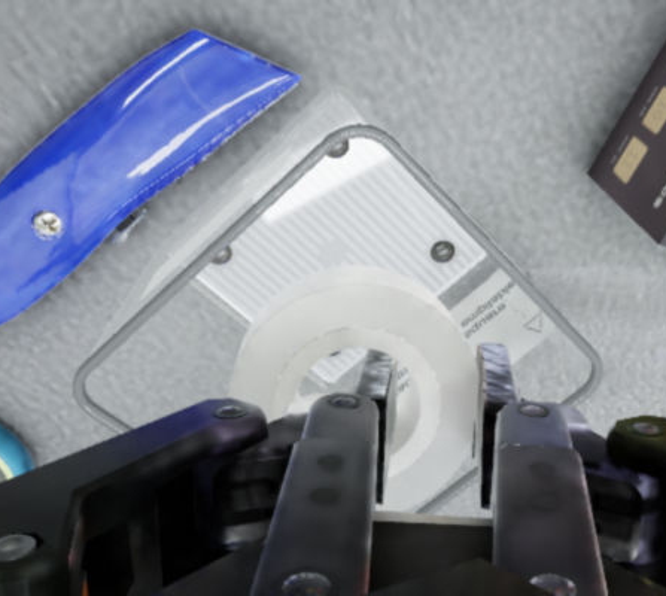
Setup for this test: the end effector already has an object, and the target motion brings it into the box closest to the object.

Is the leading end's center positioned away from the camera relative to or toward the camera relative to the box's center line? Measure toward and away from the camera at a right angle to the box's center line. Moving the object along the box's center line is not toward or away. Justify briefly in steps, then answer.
Leading end at (353, 377), box at (351, 385)
Gap along the axis ≈ 8.4 mm
Pushed straight in, it lands at (351, 357)
Its miss has a component of 27.7 px toward the camera
Scale that way ≈ 3.31 px/mm
Offset = 27.7 / 3.31 = 8.4 mm
Final answer: Toward
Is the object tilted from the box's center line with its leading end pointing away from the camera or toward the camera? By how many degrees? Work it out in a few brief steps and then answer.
Leading end at (353, 377)
10 mm back along its center line: (355, 392)
If it were straight, that would be at (357, 403)
The difference has a component of 9.7 px toward the camera
At about 3.57 px/mm, that's 9.7 / 3.57 = 2.7 mm
Its rear end leans asin(2.7 / 10) = 16° that way, so its leading end points away from the camera
Final answer: 16 degrees away
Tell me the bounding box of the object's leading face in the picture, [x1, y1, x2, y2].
[236, 264, 466, 482]
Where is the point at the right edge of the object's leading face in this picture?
(467, 360)
